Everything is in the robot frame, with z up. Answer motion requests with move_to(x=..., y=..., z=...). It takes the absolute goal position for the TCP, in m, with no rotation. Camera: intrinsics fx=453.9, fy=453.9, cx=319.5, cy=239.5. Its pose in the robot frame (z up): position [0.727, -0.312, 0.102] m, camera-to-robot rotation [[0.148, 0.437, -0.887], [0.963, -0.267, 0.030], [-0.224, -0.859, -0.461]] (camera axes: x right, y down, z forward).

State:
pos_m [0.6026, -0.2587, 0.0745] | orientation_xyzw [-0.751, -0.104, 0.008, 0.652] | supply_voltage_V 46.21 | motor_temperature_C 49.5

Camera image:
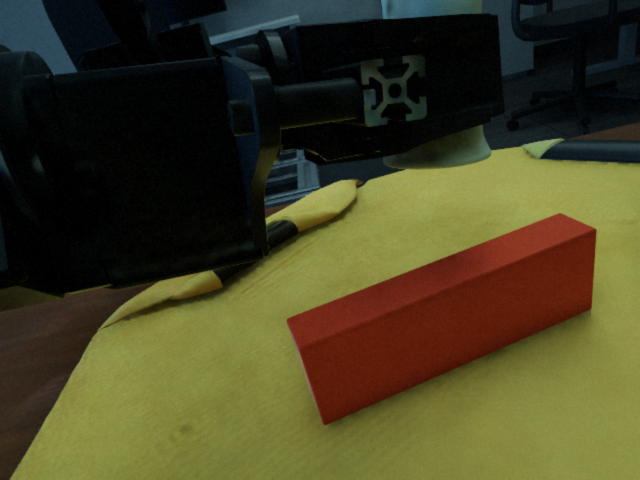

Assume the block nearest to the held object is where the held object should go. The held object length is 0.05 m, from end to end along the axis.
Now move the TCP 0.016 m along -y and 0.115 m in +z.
move_to(x=0.6026, y=-0.2747, z=0.1895)
